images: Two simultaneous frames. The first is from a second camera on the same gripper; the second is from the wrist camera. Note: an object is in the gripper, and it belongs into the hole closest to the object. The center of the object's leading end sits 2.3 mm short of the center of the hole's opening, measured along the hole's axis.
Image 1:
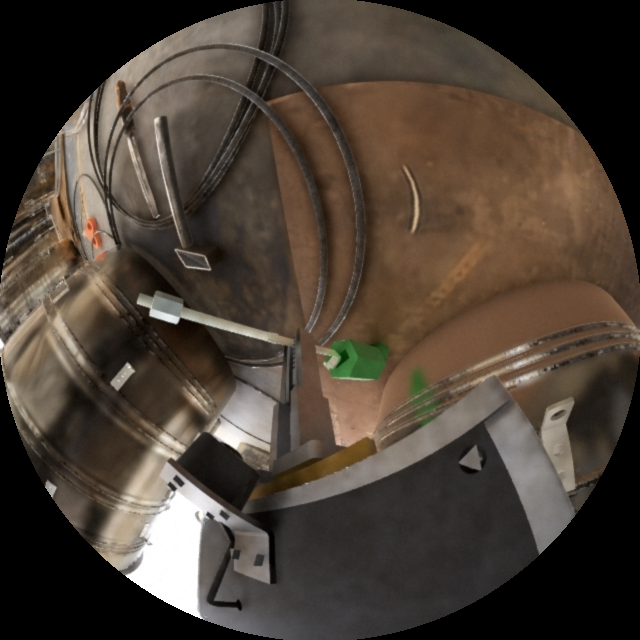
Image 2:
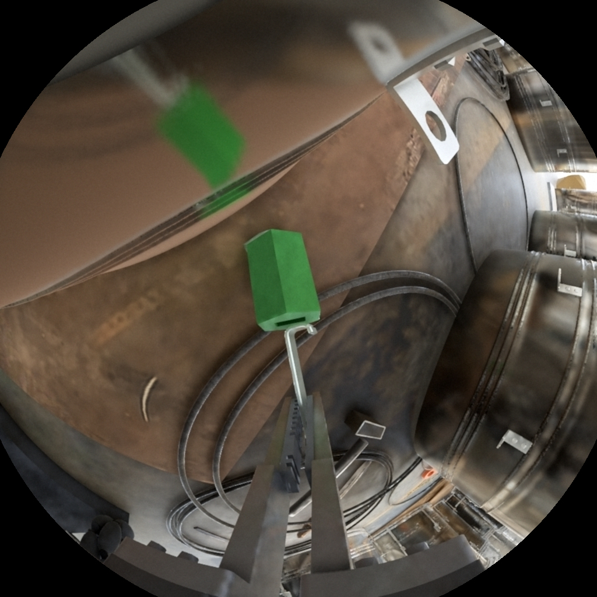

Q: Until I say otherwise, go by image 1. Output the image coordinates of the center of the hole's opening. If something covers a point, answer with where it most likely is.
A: [340, 358]
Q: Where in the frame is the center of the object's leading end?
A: [335, 360]
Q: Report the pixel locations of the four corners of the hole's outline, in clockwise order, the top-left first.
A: [332, 359], [345, 348], [349, 358], [336, 368]
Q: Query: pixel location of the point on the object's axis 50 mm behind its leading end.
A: [287, 350]
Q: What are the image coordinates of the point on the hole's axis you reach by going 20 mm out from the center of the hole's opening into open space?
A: [324, 355]
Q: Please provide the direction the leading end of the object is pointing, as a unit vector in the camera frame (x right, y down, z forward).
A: [0.70, 0.26, 0.66]
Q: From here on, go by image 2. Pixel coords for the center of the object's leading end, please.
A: [299, 324]
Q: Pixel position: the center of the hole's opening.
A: [290, 321]
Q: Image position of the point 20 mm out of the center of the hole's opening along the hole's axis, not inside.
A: [298, 359]
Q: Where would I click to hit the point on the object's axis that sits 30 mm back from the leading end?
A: [310, 382]
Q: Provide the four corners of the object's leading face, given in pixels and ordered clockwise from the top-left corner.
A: [285, 326], [307, 320], [312, 322], [291, 328]
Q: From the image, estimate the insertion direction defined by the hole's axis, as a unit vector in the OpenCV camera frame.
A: [-0.20, -0.92, 0.33]
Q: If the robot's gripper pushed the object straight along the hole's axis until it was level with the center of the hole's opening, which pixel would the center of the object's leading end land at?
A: [298, 320]
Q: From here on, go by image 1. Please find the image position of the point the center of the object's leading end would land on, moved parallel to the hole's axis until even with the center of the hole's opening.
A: [337, 361]
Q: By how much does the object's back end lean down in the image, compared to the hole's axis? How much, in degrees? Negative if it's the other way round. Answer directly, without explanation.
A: -1
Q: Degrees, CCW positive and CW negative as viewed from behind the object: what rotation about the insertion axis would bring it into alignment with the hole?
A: -20°
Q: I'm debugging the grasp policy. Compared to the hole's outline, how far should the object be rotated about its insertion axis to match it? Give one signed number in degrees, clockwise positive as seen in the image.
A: 20°
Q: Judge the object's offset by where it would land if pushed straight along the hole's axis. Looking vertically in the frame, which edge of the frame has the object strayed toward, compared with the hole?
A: The bottom edge
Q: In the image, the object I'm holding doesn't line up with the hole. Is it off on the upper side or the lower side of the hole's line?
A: lower
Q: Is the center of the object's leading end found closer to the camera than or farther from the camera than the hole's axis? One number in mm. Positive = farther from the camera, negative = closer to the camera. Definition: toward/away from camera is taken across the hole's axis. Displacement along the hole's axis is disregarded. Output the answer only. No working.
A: 3
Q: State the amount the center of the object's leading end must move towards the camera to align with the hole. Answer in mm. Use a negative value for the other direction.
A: 3
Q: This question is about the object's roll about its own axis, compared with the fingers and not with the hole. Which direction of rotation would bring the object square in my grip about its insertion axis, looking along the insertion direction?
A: Clockwise
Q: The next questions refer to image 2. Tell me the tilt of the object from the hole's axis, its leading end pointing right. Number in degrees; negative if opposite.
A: 0
